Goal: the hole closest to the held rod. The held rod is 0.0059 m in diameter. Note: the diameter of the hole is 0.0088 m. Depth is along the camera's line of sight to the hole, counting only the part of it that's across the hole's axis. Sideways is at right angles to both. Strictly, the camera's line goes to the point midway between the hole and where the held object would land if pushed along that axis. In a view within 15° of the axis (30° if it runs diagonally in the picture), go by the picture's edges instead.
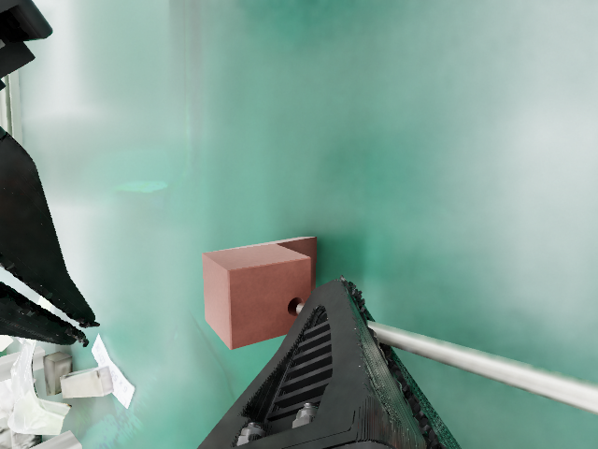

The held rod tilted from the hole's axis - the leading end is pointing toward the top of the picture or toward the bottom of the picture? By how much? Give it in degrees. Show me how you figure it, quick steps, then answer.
Leading end at (301, 309)
50 mm back along its center line: (381, 333)
If it were straight, that would be at (379, 358)
The difference has a component of 22.2 px toward the top of the picture
At about 3.03 px/mm, that's 22.2 / 3.03 = 7.3 mm
Its tail end leans asin(7.3 / 50) = 8° that way, so its leading end points toward the bottom of the picture
Answer: Down, 8 degrees
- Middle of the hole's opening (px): (296, 306)
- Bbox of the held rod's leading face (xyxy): [295, 302, 306, 315]
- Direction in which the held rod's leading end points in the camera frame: [-0.53, 0.04, 0.85]
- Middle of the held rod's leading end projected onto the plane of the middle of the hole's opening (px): (299, 307)
